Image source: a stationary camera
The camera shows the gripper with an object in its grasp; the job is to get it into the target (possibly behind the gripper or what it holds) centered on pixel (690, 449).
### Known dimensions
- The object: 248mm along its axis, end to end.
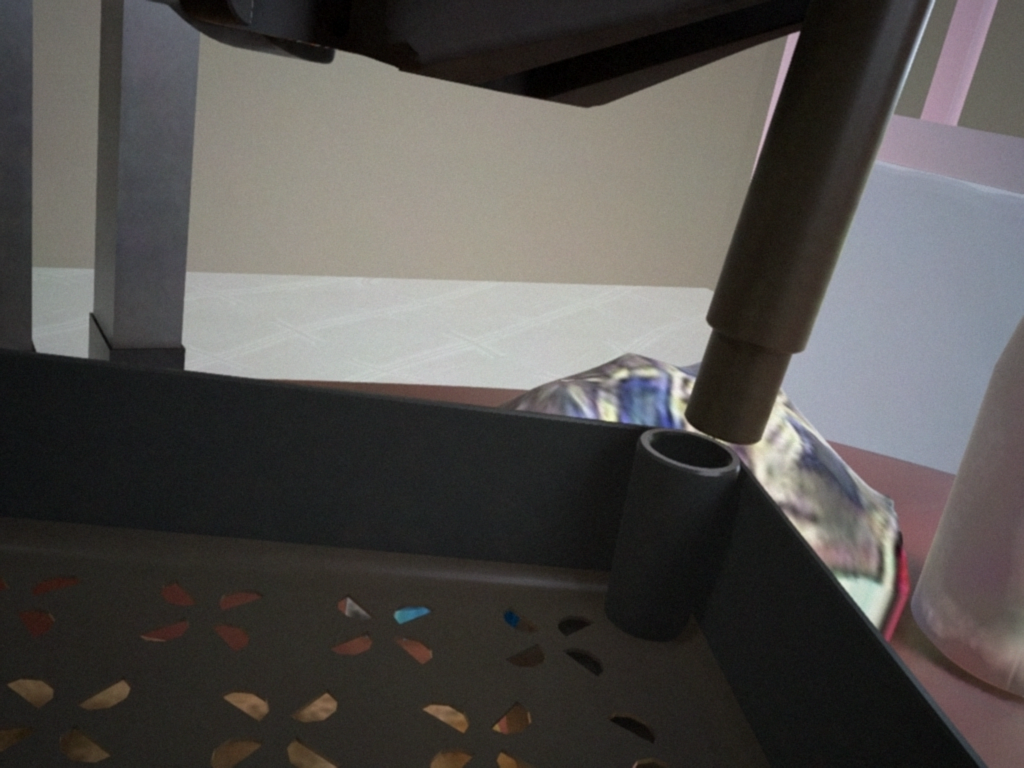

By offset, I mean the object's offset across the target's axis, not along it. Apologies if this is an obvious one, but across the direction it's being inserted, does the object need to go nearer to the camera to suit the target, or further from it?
nearer
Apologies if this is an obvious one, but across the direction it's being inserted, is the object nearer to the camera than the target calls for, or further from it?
further
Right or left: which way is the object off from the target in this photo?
It's off to the right.
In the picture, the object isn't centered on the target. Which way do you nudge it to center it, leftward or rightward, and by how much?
Leftward, 4.2 mm
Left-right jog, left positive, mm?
4.2 mm
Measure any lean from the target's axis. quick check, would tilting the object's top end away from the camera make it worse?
yes
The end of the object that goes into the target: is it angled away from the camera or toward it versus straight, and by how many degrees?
Toward the camera, 2°
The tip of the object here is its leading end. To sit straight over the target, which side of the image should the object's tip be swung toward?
Right
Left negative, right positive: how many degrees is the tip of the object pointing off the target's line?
-4°
